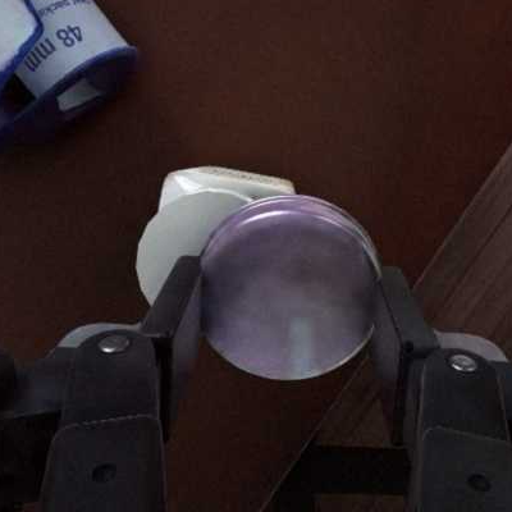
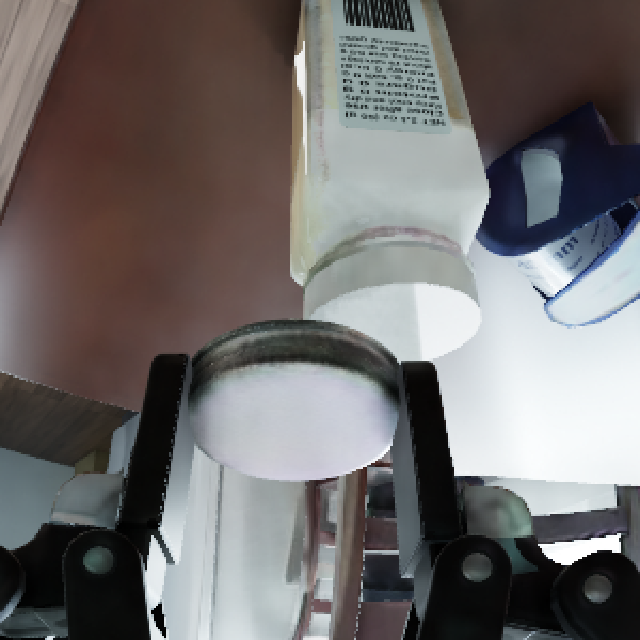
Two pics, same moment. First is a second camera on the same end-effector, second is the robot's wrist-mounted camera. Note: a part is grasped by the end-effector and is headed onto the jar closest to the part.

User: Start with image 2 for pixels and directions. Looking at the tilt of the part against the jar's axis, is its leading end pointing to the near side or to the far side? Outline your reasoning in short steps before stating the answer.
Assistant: Leading end at (294, 388)
10 mm back along its center line: (293, 429)
If it were straight, that would be at (293, 434)
The difference has a component of 3.8 px to the near side
At about 1.69 px/mm, that's 3.8 / 1.69 = 2.2 mm
Its tail end leans asin(2.2 / 10) = 13° that way, so its leading end points to the far side
=> Far side
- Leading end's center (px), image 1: (289, 279)
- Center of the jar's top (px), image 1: (210, 263)
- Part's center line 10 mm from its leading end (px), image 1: (289, 299)
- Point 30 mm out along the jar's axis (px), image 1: (189, 292)
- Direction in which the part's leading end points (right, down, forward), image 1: [-0.05, -0.26, 0.96]
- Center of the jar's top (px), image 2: (392, 330)
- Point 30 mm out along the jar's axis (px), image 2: (401, 462)
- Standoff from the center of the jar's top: 13.5 mm
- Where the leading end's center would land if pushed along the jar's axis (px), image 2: (295, 331)
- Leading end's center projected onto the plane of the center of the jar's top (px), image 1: (289, 268)
